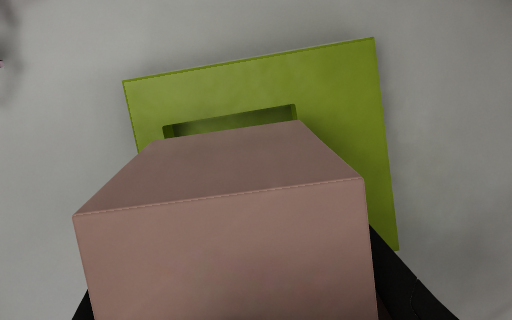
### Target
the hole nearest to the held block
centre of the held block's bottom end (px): (236, 200)
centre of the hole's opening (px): (240, 178)
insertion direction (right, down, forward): [-0.03, -0.21, 0.98]
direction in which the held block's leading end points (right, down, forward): [-0.04, -0.18, 0.98]
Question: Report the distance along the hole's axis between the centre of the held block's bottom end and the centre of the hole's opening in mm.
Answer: Unclear when looking along the axis: roughly 15 to 41 mm. A side view would help.
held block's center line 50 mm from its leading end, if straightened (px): (235, 245)
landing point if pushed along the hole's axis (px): (237, 181)
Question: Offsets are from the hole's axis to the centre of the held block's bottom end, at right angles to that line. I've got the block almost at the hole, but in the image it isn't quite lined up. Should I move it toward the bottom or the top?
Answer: top
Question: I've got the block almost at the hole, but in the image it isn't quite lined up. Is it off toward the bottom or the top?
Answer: bottom
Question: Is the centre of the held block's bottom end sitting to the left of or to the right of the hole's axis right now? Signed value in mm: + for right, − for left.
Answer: -1.2
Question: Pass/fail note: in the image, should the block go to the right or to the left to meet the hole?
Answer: To the right
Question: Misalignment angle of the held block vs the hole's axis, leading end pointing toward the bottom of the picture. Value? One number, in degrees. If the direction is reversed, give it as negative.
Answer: +1
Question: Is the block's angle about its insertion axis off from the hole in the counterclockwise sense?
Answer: No.
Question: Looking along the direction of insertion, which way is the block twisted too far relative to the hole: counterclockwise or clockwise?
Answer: clockwise
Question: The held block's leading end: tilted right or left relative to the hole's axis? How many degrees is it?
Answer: left, 1°
